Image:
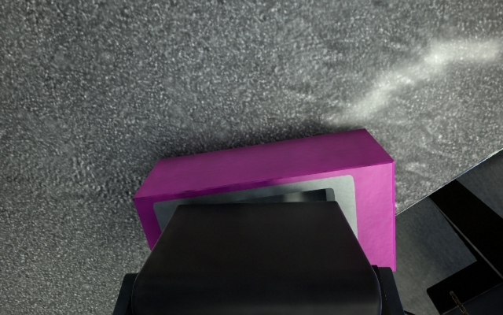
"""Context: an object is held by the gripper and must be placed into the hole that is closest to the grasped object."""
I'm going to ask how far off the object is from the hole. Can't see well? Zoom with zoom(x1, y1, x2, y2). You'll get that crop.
zoom(120, 45, 390, 315)
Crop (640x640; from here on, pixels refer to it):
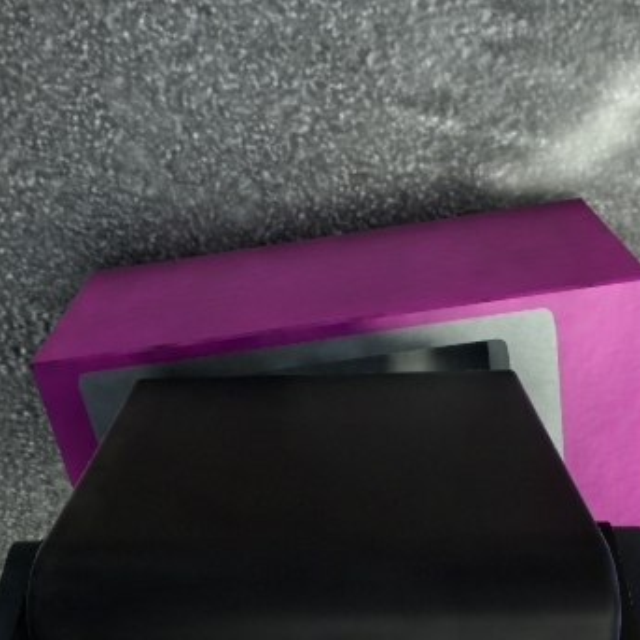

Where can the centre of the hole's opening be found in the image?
(330, 453)

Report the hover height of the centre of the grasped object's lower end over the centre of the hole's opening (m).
0.0036 m

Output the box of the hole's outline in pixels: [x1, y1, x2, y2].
[126, 337, 523, 555]

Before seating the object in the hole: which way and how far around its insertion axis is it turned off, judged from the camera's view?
clockwise 7.3°

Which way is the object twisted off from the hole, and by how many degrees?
Clockwise, 7.3°

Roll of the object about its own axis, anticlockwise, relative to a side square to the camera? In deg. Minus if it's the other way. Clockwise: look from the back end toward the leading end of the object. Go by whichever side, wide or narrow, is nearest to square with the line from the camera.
3.1

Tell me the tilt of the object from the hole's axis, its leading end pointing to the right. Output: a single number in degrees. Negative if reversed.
0.6

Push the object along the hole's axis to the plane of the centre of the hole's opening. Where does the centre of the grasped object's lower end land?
(328, 457)

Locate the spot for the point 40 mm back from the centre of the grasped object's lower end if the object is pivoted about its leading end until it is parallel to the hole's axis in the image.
(328, 637)

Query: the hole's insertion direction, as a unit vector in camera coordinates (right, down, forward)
[0.02, -0.39, 0.92]

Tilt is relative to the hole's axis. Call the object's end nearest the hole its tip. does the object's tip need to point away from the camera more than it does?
no

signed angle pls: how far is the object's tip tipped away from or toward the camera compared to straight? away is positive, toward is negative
+7.2°

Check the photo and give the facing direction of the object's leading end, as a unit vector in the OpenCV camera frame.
[0.03, -0.27, 0.96]

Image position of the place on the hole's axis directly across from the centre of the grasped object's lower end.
(330, 465)

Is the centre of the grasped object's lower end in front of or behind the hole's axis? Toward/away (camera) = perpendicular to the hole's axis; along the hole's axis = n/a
Behind

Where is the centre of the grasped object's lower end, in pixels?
(328, 468)

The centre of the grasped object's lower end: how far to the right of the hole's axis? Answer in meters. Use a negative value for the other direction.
-0.0003
